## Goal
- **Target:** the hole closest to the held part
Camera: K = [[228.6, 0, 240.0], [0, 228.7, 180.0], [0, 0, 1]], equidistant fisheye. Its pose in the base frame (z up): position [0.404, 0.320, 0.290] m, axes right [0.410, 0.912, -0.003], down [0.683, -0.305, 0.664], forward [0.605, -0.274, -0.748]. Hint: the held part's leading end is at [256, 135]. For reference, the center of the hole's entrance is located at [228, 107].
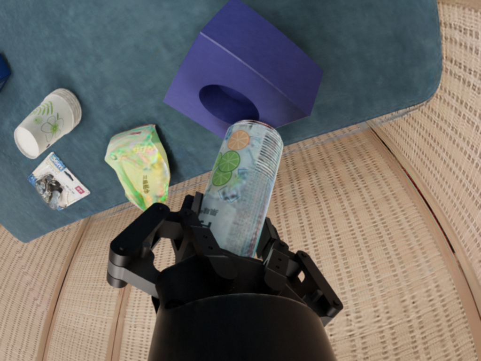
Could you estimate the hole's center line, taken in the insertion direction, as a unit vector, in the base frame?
[-0.29, 0.56, -0.78]
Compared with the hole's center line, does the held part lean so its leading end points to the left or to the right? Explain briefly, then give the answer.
Leading end at [256, 135]
50 mm back along its center line: [241, 182]
If it were straight, that would be at [235, 181]
The difference has a component of 5.3 px to the right
At about 1.13 px/mm, that's 5.3 / 1.13 = 4.7 mm
Its tail end leans asin(4.7 / 50) = 5° that way, so its leading end points to the left
So: Left
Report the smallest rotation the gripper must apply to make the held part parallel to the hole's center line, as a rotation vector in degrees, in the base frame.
[7, 1, -2]
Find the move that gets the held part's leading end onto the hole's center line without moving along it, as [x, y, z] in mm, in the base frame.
[-36.9, -13.4, 4.3]
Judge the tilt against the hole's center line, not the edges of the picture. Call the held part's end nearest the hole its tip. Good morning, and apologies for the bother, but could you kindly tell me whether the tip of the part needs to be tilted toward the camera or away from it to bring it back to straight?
Toward
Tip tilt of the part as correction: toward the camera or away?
As correction, the tip should be tilted 6° toward the camera.
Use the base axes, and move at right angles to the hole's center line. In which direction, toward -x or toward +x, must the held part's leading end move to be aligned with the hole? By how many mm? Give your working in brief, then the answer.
Move to the right ≈ -34.6 mm, along [0.72, 0.66, 0.20]
Move further from the camera ≈ -19.0 mm, along [0.63, -0.50, -0.59]
x: -34.6 × 0.72 + -19.0 × 0.63 = -36.9 mm
So: 36.9 mm -x
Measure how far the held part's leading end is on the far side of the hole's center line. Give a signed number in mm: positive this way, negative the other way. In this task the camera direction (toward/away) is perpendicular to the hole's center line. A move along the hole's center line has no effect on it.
19.0
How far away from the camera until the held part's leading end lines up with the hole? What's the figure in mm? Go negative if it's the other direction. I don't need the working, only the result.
-19.0
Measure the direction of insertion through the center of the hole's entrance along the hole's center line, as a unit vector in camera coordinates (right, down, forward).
[0.39, -0.89, 0.25]
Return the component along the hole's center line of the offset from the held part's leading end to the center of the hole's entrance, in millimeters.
3.8
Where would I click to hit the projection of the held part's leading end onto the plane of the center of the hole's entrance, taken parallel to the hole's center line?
[257, 132]
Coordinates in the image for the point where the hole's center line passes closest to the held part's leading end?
[226, 110]
